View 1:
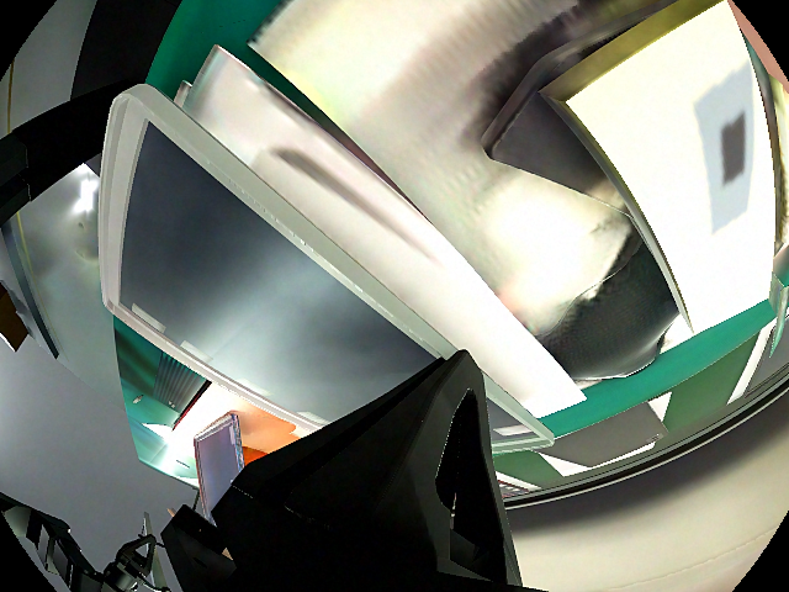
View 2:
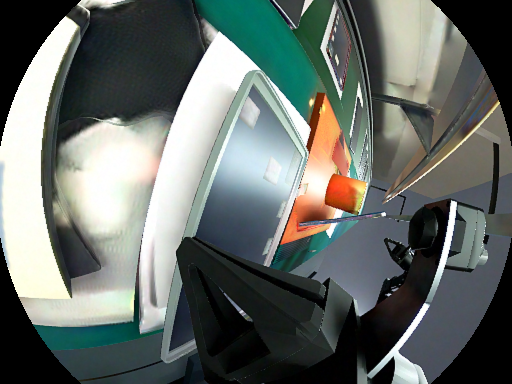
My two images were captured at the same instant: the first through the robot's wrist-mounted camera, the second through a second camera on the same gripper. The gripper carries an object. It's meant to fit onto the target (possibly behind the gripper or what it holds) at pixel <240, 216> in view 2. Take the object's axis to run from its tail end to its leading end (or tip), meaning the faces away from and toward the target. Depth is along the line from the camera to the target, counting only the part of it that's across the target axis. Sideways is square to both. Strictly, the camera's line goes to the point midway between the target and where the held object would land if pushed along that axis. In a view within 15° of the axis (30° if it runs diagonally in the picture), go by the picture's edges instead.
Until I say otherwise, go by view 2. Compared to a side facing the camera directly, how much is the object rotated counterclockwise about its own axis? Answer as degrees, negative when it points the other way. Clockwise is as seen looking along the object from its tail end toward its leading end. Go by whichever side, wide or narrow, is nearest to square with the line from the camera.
17

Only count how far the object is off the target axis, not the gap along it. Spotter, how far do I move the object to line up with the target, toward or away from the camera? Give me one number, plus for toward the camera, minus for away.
-2.2 mm

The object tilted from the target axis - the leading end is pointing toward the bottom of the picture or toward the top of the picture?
down

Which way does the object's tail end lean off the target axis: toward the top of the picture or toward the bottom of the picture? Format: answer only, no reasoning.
up

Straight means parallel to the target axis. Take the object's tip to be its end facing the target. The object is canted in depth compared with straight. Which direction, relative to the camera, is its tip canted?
Toward the camera

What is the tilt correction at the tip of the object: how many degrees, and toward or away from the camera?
7° away from the camera

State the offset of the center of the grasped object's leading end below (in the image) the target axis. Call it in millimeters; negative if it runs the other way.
21.5

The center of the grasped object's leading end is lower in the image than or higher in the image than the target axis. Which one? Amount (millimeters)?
lower, 21.5 mm

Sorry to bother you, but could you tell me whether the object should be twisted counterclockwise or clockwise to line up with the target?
Counterclockwise

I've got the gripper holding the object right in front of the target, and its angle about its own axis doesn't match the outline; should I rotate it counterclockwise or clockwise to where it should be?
Rotate it 5° counterclockwise.
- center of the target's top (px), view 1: [346, 368]
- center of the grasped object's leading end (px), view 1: [320, 381]
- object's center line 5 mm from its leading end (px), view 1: [317, 389]
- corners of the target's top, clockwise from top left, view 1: [209, 40], [590, 397], [396, 457], [128, 313]
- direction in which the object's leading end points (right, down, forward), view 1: [0.17, -0.75, 0.63]
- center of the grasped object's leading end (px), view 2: [245, 242]
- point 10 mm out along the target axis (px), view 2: [247, 219]
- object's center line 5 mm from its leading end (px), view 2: [249, 244]
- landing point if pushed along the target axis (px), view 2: [229, 232]
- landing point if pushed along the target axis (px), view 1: [329, 348]

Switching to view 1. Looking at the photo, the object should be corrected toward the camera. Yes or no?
No

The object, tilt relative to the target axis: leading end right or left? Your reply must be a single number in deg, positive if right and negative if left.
3

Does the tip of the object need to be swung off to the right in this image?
No.
